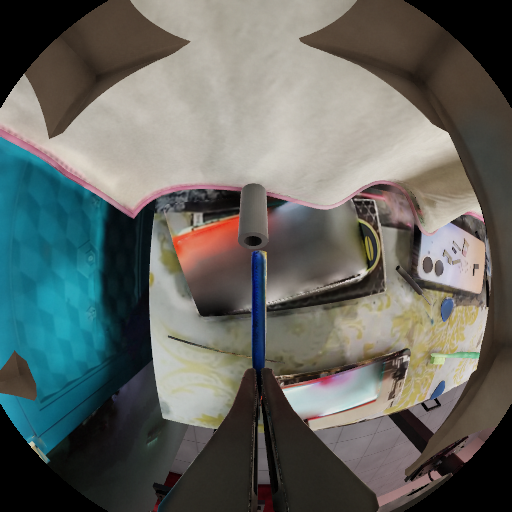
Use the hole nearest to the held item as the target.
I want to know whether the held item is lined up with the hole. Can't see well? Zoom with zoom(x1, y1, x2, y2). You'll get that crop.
zoom(220, 210, 320, 310)
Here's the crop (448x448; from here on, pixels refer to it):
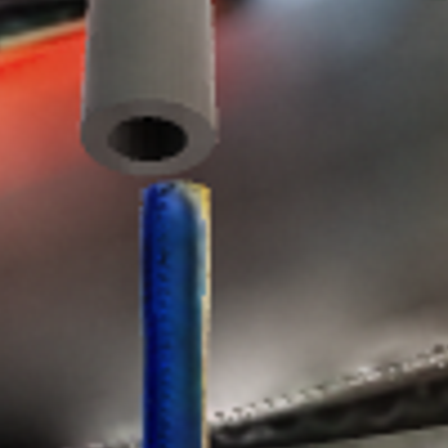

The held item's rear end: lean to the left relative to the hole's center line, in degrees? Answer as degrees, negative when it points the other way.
0

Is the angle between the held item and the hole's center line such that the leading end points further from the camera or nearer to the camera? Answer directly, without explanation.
Nearer

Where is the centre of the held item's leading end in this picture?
[175, 193]

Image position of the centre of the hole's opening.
[147, 140]

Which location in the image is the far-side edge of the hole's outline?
[148, 161]

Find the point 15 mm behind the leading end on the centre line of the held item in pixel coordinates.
[174, 315]

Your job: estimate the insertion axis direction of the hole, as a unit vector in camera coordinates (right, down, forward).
[0.00, -0.86, 0.51]

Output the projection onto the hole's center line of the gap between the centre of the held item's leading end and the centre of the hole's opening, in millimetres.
7.8
